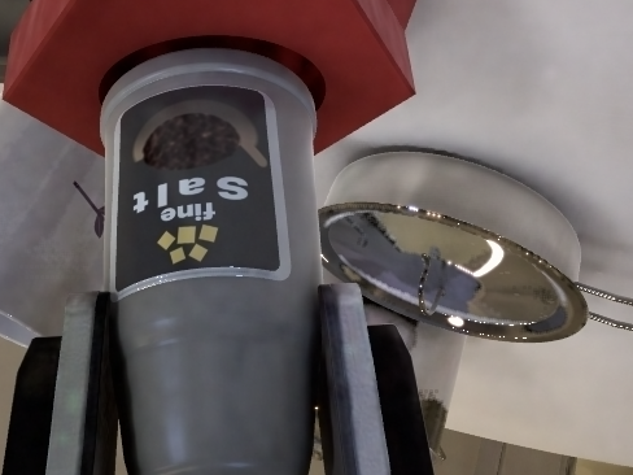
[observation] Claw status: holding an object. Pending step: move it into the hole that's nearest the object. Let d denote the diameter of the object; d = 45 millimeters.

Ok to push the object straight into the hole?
Not yet. Swing the object's tail end 9.2° away from the camera, pivoting on its leading end. Then slide it straight in.
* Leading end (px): (209, 115)
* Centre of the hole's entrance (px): (213, 98)
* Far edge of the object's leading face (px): (210, 172)
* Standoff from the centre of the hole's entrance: 4.3 mm
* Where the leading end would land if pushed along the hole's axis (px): (208, 97)
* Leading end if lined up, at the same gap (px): (213, 116)
